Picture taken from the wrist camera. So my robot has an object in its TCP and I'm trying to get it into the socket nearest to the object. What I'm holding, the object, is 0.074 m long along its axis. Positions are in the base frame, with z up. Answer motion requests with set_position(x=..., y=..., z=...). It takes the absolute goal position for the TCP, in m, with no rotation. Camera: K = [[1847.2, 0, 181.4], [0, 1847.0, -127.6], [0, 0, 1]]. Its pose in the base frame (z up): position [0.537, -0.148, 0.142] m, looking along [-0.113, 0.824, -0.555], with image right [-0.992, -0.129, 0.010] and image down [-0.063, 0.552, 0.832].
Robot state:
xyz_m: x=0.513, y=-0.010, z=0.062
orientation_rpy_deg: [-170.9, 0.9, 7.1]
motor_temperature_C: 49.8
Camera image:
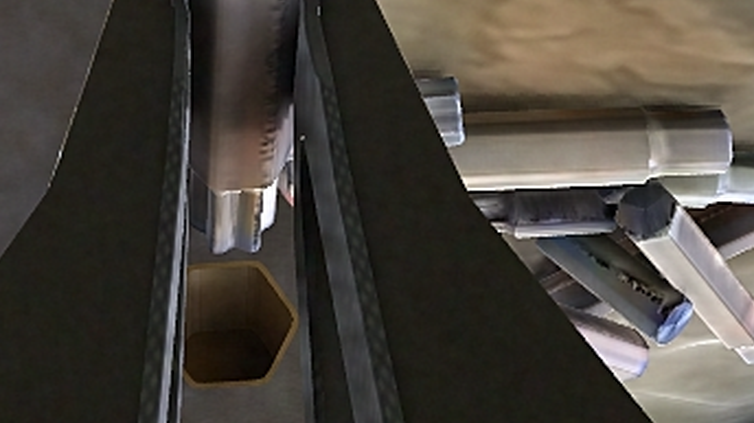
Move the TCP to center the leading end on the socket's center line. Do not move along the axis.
set_position(x=0.513, y=-0.010, z=0.062)

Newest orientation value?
[-170.9, 0.9, 7.1]

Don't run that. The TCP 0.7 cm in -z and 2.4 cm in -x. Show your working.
Now at x=0.513, y=-0.010, z=0.062
Move by x=-0.024, y=0.000, z=-0.007
x: 0.513 - 0.024 = 0.489
y: -0.010 + 0.000 = -0.010
z: 0.062 - 0.007 = 0.055
Answer: set_position(x=0.489, y=-0.010, z=0.055)
